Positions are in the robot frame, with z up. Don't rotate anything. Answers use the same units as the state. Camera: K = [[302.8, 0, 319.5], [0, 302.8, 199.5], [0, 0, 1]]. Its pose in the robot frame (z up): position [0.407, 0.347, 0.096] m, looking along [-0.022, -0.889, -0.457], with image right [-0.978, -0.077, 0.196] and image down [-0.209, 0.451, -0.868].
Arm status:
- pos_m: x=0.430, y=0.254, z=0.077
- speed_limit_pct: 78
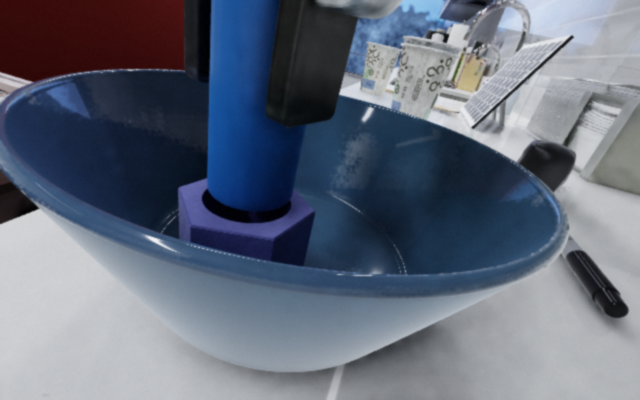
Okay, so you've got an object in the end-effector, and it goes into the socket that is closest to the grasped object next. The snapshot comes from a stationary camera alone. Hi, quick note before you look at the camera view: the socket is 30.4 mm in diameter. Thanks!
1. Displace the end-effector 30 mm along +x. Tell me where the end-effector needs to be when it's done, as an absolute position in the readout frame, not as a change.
x=0.460, y=0.254, z=0.077
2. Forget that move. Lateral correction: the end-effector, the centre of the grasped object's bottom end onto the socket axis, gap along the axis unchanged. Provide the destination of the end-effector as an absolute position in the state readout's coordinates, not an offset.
x=0.430, y=0.258, z=0.077
